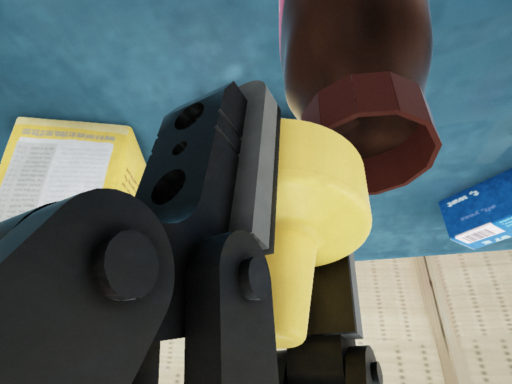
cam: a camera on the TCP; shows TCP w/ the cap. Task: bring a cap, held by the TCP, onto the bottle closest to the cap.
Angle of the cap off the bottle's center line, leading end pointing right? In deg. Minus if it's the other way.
+1
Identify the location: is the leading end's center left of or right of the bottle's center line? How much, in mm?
Left, 22.6 mm
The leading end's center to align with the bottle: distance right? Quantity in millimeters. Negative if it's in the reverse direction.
+22.6
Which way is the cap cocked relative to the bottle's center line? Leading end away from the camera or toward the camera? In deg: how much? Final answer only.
Away, 3°
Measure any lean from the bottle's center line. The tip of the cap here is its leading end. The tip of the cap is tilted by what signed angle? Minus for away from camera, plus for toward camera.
-3°
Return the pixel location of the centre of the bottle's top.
(368, 159)
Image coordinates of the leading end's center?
(281, 179)
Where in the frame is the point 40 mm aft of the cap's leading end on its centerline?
(276, 343)
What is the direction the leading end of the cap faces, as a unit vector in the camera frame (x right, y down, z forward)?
[0.07, -0.79, 0.60]
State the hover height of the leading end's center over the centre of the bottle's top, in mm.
6.8 mm
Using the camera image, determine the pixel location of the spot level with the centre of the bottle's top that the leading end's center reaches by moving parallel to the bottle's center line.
(282, 158)
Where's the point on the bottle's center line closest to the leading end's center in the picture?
(372, 180)
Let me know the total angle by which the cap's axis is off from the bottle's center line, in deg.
4°
